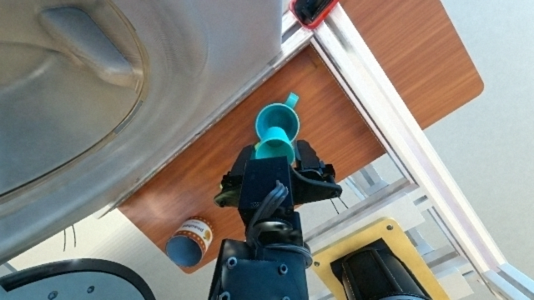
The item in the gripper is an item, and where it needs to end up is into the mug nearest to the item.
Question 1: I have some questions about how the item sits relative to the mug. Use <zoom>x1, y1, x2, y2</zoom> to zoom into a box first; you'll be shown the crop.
<zoom>230, 80, 330, 180</zoom>
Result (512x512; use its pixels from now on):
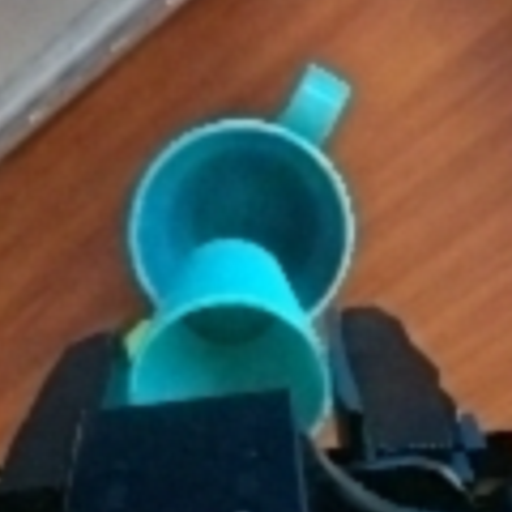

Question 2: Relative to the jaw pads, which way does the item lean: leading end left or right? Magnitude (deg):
left, 1 degree

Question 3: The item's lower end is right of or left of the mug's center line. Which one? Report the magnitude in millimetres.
left, 2.3 mm

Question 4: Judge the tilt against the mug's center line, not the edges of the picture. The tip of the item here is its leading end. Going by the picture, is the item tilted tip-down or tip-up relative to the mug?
tip-up

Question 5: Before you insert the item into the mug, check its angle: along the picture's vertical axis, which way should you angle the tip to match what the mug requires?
Down

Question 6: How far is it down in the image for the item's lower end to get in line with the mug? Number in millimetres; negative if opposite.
-14.2

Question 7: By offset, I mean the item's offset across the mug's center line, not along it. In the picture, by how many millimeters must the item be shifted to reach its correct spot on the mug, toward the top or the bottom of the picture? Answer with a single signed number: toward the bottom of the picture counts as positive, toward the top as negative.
-14.2 mm
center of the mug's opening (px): [239, 236]
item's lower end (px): [229, 293]
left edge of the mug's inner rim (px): [135, 235]
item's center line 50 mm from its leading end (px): [229, 384]
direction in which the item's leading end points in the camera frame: [0.04, -0.44, 0.90]

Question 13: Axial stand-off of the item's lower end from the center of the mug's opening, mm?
Unclear when looking along the axis: about 0 to 24 mm. A side view would help.
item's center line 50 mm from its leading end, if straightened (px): [220, 334]
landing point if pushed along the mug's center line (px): [229, 289]
